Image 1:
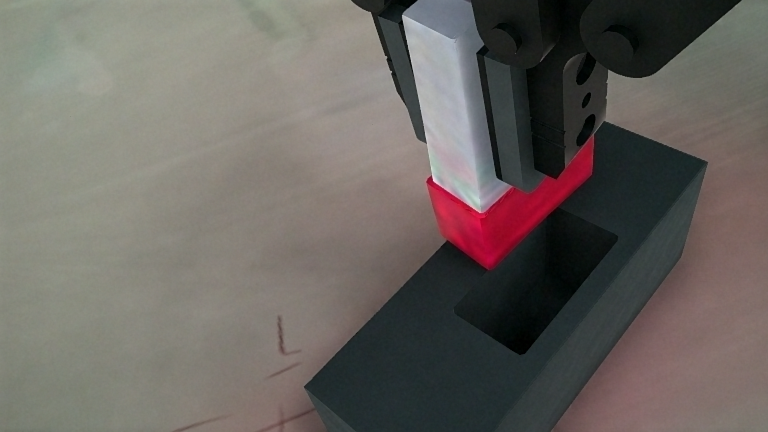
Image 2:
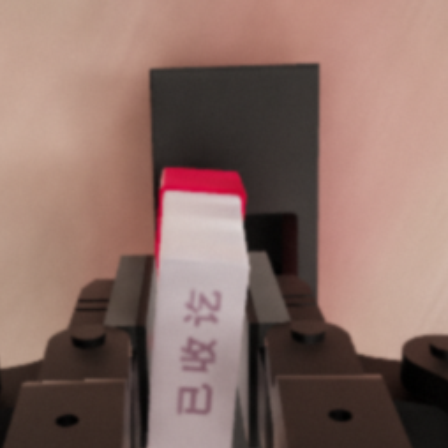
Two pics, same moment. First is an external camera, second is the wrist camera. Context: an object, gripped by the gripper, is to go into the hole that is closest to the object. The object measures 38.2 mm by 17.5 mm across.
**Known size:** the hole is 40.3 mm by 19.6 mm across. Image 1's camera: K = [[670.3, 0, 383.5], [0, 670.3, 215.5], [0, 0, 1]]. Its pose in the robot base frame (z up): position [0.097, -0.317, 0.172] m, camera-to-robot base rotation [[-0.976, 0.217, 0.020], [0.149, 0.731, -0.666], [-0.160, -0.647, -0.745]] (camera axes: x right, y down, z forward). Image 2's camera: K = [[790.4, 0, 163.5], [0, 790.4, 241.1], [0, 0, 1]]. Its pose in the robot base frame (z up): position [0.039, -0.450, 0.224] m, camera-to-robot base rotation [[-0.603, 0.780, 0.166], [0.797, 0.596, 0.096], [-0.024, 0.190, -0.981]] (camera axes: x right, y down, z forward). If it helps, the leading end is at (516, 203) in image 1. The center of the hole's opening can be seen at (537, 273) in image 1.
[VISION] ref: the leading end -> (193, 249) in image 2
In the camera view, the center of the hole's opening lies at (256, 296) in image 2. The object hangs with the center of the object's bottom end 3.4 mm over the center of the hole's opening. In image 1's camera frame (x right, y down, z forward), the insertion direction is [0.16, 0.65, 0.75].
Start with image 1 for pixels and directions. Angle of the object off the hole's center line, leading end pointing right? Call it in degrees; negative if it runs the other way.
3
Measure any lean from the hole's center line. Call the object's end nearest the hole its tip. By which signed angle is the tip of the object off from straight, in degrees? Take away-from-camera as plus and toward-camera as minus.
+4°
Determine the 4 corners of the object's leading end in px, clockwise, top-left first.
(438, 233), (539, 142), (594, 173), (490, 272)
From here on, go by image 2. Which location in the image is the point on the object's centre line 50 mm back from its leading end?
(196, 330)
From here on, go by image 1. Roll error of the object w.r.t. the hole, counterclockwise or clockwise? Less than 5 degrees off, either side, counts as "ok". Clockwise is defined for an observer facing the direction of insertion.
clockwise
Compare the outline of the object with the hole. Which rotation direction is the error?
Clockwise
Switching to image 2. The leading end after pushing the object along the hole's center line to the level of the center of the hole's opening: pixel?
(193, 246)
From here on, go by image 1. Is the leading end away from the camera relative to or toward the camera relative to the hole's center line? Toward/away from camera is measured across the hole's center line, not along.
away
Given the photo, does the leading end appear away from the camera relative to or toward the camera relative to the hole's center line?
away
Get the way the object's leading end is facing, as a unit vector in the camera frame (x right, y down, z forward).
[0.22, 0.60, 0.77]
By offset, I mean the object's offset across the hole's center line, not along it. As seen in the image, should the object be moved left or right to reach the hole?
Right
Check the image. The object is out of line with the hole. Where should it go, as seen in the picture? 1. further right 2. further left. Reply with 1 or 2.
1
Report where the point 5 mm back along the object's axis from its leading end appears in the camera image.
(515, 190)
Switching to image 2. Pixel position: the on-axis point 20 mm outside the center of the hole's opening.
(264, 320)
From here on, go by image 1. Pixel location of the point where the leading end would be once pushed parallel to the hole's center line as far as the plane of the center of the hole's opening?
(516, 212)
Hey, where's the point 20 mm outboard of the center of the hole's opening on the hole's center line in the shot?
(538, 218)
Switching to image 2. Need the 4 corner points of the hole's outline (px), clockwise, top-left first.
(213, 214), (297, 212), (297, 375), (216, 377)
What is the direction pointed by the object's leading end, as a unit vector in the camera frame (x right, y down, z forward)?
[0.03, -0.27, 0.96]
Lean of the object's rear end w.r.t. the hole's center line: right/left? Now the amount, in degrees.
0 degrees
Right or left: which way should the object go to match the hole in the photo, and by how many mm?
Right, 15.0 mm
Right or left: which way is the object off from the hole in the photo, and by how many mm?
Left, 15.0 mm
